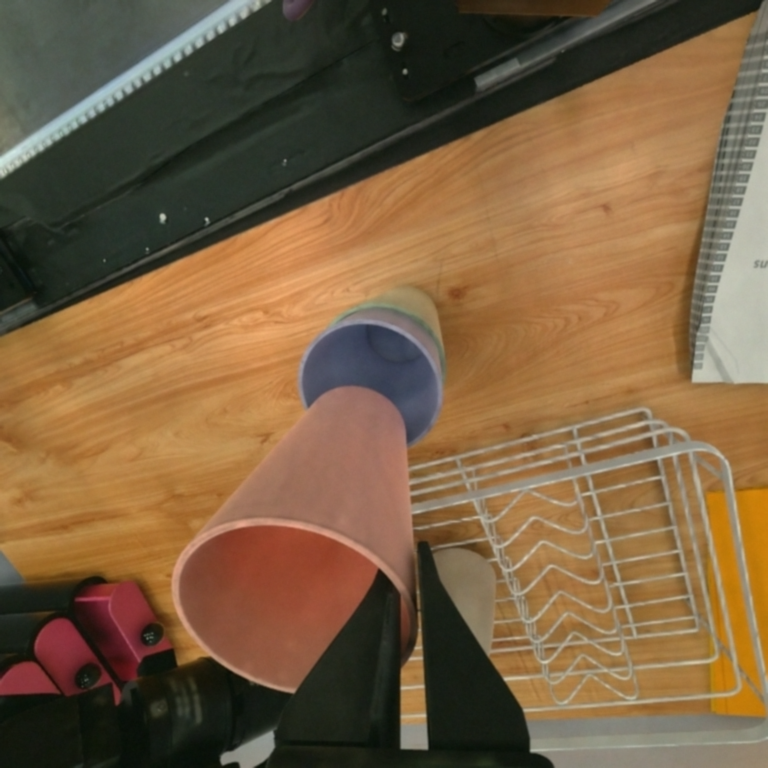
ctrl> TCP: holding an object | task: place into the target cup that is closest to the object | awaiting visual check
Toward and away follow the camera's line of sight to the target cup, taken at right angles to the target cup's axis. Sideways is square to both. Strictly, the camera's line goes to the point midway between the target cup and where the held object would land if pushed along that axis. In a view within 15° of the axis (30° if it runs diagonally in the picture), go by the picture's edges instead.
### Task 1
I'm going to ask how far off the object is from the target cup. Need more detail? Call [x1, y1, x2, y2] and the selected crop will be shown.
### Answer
[170, 250, 590, 670]
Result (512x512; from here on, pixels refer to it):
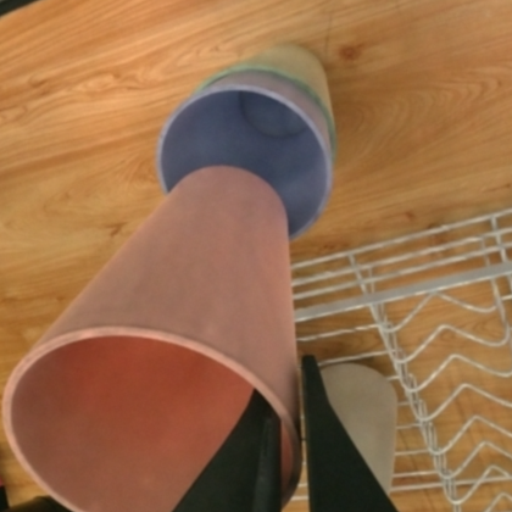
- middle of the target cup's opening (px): [241, 172]
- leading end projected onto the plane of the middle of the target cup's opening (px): [228, 216]
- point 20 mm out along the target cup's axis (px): [232, 190]
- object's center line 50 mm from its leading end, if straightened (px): [198, 276]
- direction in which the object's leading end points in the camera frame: [0.11, -0.42, 0.90]
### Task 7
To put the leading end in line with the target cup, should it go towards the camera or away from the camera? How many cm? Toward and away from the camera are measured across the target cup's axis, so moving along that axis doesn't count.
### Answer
towards, 2.58 cm
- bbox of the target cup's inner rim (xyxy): [161, 90, 326, 245]
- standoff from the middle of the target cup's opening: 0.29 cm
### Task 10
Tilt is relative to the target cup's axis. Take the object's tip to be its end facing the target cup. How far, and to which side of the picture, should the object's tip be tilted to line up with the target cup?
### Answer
4° to the right
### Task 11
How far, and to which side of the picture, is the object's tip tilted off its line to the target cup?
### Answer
4° to the left
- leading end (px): [226, 218]
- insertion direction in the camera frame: [0.18, -0.39, 0.90]
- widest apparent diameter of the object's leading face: 120 px
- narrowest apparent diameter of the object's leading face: 102 px
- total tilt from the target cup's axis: 4 deg
